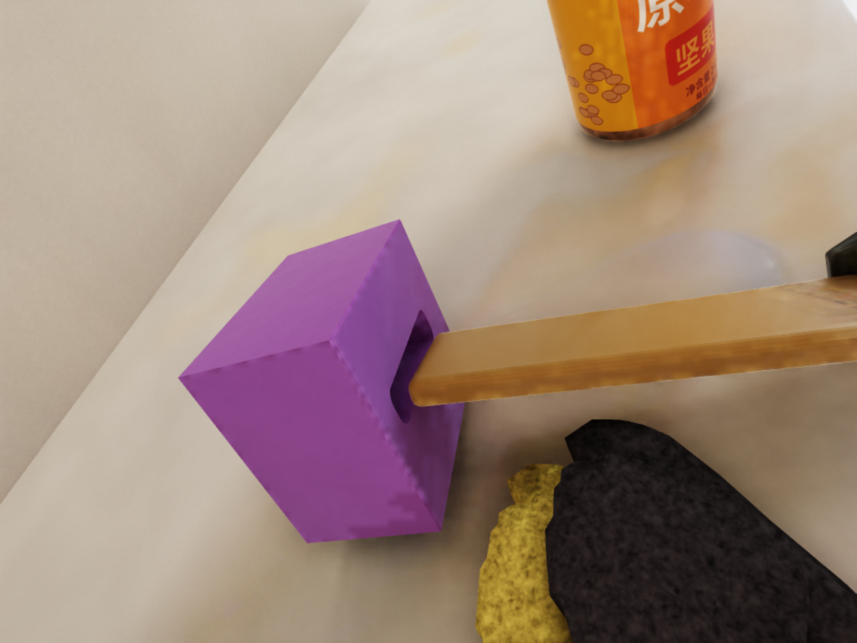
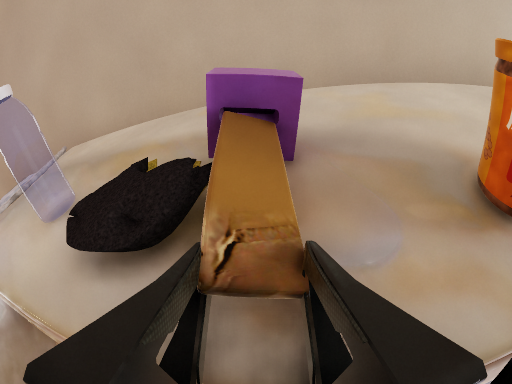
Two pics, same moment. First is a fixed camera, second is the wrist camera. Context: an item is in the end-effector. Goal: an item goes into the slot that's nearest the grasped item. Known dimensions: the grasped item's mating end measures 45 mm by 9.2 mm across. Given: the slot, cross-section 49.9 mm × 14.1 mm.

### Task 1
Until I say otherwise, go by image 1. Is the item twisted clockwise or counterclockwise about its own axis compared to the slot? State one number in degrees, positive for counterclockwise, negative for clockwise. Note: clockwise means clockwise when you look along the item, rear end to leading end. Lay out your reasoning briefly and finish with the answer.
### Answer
Across its leading end, its midline runs from [421, 355] to [426, 378]
Matched to the slot, that would run from [420, 357] to [426, 376]
So it's rolled about 14° clockwise
Answer: -14

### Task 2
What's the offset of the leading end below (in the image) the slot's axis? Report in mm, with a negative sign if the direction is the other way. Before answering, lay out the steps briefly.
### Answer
Leading end at [423, 367], slot at [414, 361]
Gap along the axis ≈ 2.2 mm
Pushed straight in, it lands at [417, 368]
Its miss has a component of 7.0 px down in the image
Scale that way ≈ 2.98 px/mm
Offset = 7.0 / 2.98 = 2.3 mm
Answer: 2.3

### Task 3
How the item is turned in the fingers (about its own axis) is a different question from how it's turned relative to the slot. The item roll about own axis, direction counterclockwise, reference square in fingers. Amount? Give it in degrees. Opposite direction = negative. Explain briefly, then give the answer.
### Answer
Across its leading end, its midline runs from [421, 355] to [426, 378]
Square in the fingers, that would run from [420, 357] to [427, 376]
So it's rolled about 17° clockwise
Answer: -17

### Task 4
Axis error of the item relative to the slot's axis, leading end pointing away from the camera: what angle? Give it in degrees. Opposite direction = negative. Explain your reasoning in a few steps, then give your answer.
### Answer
If it were straight, the item would be seen about 68° from end-on
It's seen about 73° from end-on
Its rear end leans 73 - 68 = 5° away from the camera, so its leading end points toward the camera
Answer: -5

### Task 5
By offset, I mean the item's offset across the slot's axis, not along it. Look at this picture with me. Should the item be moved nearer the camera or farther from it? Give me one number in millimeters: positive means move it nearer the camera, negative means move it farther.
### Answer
+1.7 mm

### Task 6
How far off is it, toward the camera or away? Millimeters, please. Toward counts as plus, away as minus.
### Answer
-1.7 mm

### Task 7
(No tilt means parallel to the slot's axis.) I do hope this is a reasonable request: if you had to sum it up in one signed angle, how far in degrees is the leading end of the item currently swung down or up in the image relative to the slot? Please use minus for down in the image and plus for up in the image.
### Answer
+5°

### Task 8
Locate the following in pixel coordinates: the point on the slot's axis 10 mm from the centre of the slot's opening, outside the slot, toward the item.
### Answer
[441, 355]

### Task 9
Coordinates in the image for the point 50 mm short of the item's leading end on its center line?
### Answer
[576, 347]

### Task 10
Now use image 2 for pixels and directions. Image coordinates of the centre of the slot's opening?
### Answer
[249, 116]

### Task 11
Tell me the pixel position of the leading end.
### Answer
[249, 120]

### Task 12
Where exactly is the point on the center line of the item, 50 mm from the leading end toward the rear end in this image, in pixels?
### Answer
[250, 152]

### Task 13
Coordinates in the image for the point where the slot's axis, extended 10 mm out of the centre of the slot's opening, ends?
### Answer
[248, 119]

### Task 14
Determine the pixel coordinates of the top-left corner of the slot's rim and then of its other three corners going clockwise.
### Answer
[219, 107], [279, 109], [278, 125], [219, 123]

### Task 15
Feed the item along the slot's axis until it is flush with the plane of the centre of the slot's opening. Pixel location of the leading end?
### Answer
[249, 119]
